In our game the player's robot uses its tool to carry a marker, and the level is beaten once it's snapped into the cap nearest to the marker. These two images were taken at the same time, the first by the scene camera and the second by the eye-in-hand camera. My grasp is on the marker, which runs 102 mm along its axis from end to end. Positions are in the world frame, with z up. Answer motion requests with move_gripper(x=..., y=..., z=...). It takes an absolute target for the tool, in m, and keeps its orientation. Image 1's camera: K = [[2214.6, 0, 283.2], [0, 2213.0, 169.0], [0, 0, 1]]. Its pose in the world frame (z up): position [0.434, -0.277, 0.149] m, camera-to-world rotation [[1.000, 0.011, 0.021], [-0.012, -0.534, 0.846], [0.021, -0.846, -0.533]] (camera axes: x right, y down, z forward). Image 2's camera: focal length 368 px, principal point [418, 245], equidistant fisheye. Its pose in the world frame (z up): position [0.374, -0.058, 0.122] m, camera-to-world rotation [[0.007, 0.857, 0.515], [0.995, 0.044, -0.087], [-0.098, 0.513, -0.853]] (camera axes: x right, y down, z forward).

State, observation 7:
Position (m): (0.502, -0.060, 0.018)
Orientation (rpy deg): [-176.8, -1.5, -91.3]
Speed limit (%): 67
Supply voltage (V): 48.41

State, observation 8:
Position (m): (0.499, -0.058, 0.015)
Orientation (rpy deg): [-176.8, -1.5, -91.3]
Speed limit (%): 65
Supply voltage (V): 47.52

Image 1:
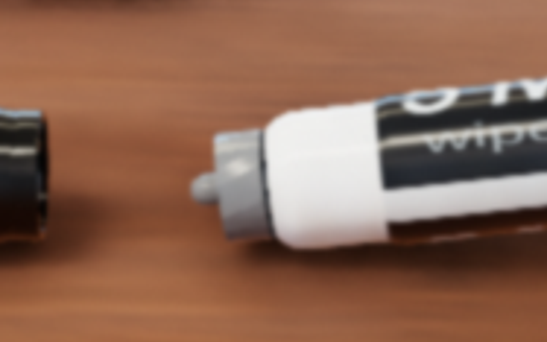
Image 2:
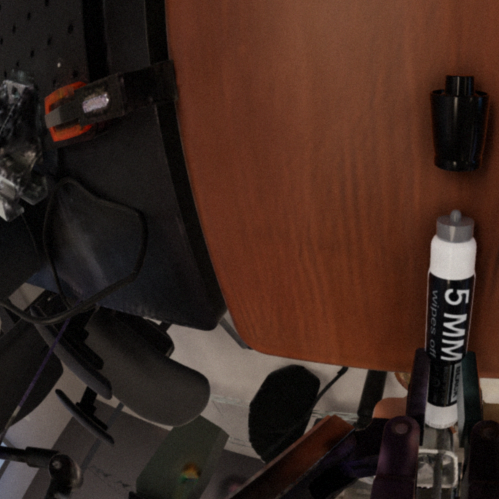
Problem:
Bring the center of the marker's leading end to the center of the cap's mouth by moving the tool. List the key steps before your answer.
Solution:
Now at (0.499, -0.058, 0.015)
Move by (-0.017, 0.000, 0.002)
x: 0.499 - 0.017 = 0.482
y: -0.058 + 0.000 = -0.058
z: 0.015 + 0.002 = 0.017
Answer: move_gripper(x=0.482, y=-0.058, z=0.017)
